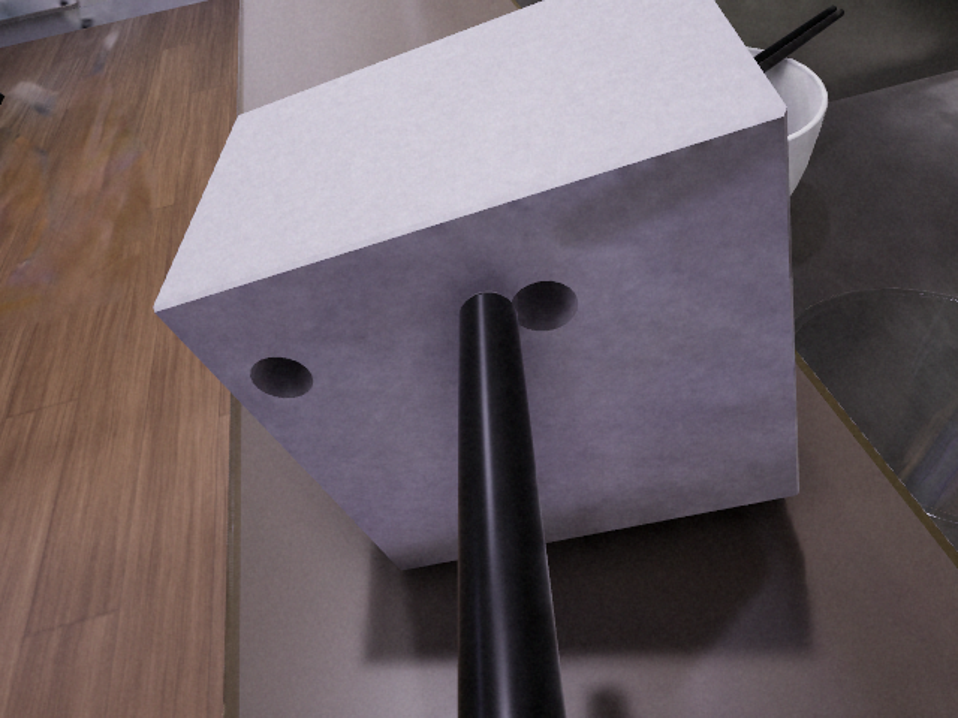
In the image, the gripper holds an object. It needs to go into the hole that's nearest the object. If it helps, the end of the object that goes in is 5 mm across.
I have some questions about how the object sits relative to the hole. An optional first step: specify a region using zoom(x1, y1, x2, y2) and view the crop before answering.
zoom(220, 110, 780, 670)
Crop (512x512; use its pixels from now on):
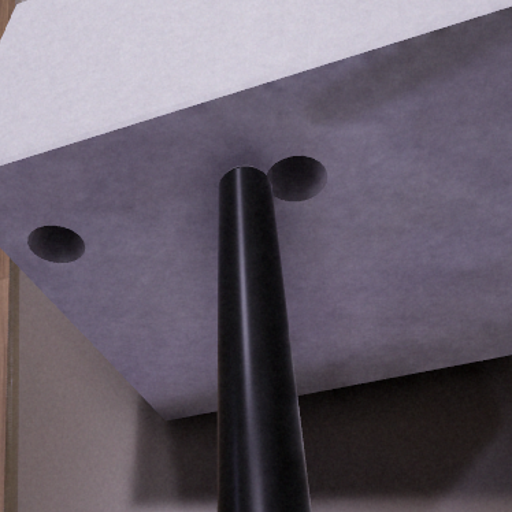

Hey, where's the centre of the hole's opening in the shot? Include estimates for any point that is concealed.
(296,179)

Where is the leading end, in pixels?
(244,181)

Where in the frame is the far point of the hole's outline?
(297,201)

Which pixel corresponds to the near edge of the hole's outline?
(295,155)

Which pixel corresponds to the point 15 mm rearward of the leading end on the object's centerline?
(252,318)

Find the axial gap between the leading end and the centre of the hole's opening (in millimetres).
4.4

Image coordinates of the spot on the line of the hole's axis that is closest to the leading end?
(300,212)

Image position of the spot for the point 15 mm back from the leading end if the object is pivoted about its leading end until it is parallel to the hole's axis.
(251,327)

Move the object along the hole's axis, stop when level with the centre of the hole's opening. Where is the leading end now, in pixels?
(243,148)

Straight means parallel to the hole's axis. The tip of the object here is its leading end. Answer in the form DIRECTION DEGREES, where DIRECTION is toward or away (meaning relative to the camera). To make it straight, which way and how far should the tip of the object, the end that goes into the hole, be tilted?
toward 3.9

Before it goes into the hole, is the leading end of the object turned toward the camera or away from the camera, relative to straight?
away

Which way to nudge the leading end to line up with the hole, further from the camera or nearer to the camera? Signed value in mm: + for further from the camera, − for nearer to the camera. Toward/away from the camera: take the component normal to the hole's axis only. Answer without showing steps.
4.4

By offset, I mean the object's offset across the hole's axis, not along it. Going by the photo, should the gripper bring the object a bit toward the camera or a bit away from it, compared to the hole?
A bit away from the camera, 4.4 mm.
